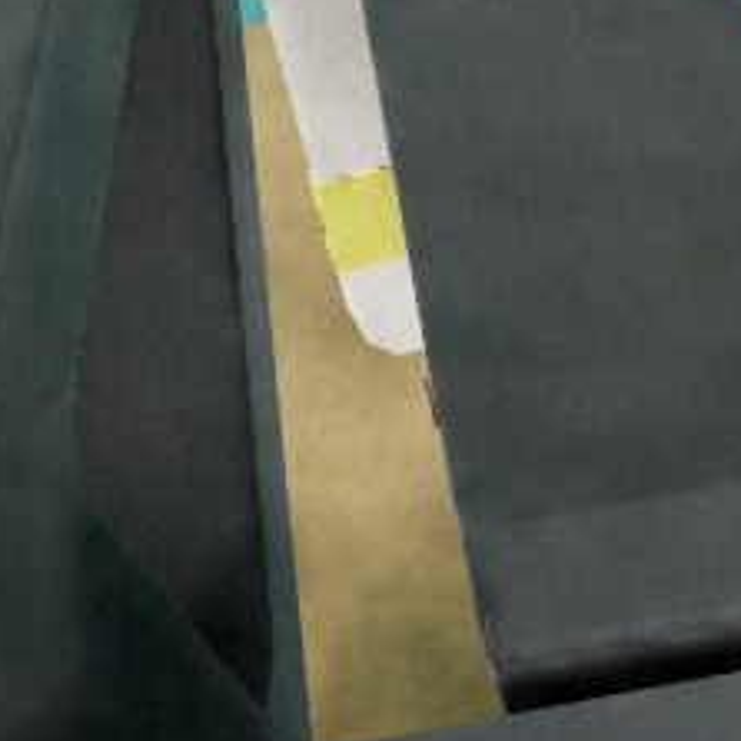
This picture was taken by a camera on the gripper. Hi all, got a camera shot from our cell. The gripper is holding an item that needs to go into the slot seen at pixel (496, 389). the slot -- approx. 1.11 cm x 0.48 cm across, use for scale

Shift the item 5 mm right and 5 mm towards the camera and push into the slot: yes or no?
No. Tilt the item's back end 3° towards the camera, pivoting on its leading end. Roll it 6° clockwise, as seen from its back end. Then make that move, and push it straight in.
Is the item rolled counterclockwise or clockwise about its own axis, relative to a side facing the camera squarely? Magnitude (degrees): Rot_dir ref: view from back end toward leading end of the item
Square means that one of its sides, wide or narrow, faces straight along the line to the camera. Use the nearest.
0°
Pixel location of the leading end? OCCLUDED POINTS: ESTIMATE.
[412, 341]
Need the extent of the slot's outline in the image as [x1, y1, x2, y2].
[422, 351, 573, 428]
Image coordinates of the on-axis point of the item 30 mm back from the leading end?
[336, 42]
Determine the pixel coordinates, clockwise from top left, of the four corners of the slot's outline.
[422, 378], [563, 351], [573, 400], [428, 428]
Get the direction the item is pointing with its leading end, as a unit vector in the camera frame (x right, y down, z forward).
[0.14, 0.79, 0.60]
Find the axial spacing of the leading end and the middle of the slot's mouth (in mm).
2 mm
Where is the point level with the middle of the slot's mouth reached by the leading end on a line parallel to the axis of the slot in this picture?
[416, 355]
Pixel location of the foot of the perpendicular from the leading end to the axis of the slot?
[493, 374]
